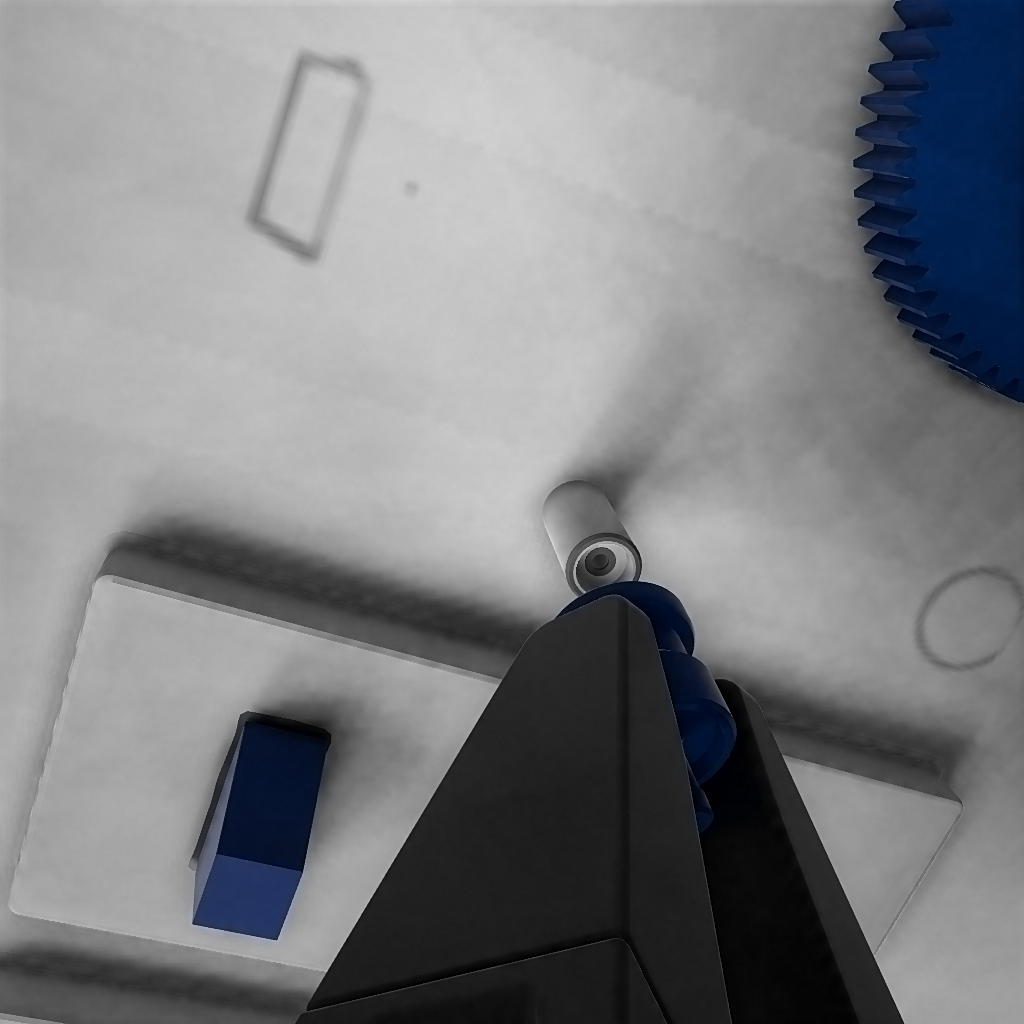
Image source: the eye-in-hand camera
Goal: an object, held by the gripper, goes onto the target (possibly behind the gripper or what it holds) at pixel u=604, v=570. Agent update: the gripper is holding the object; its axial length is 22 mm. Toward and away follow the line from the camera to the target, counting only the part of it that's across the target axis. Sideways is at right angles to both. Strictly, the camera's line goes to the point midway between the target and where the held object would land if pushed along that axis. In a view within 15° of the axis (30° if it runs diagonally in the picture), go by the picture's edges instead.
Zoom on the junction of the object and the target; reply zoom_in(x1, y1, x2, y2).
zoom_in(460, 480, 740, 760)
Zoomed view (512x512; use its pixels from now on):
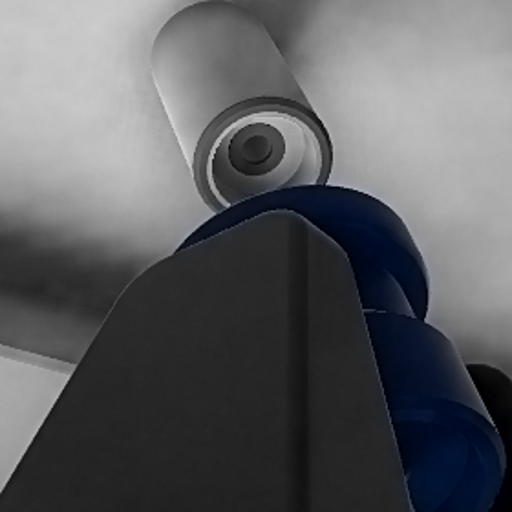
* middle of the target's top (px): (264, 165)
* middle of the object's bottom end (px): (281, 284)
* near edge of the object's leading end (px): (237, 195)
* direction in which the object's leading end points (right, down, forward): [-0.21, -0.59, 0.78]
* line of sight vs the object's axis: 47°
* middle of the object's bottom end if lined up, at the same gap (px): (314, 266)
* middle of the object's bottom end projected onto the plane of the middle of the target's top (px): (234, 181)
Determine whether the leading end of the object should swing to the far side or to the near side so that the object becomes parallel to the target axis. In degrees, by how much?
15° to the far side
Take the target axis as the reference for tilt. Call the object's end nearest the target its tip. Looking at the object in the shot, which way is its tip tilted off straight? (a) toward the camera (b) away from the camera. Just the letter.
a
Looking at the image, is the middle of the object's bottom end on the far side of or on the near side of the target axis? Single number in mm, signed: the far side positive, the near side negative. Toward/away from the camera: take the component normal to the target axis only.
0
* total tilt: 15°
